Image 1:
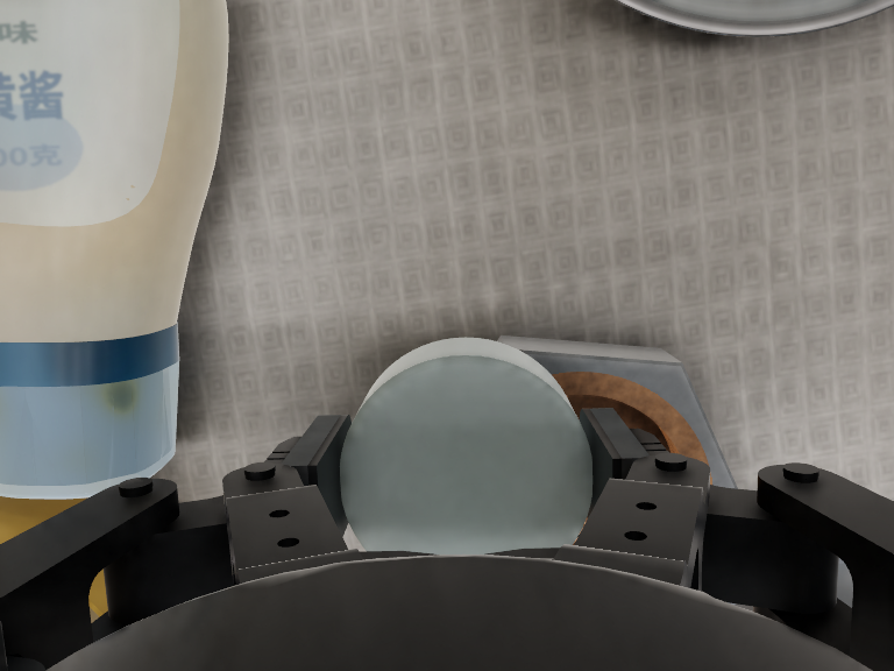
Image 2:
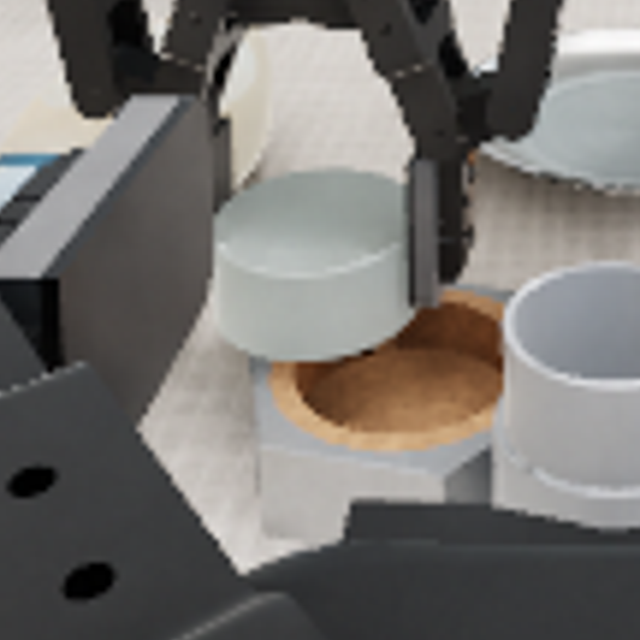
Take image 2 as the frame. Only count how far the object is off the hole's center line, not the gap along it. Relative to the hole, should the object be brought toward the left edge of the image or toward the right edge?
It should be brought toward the right edge.
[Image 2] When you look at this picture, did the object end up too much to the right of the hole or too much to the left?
left
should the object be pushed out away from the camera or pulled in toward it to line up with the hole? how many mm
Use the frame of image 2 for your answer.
pulled in toward the camera, 22 mm
